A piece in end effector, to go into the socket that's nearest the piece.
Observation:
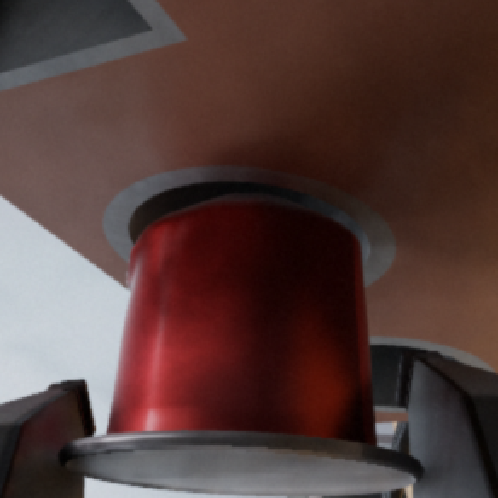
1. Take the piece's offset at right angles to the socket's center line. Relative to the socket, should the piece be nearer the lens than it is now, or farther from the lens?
Farther

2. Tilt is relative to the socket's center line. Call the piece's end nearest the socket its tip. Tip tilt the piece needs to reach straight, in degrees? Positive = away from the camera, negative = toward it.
+6.1°

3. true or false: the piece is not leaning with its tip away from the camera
true

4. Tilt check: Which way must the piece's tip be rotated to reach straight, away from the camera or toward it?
The tip must be rotated 6.1° away from the camera.

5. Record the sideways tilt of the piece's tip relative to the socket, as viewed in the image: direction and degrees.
Left, 3.7°

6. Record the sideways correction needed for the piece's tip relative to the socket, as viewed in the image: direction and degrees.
Right, 3.7°
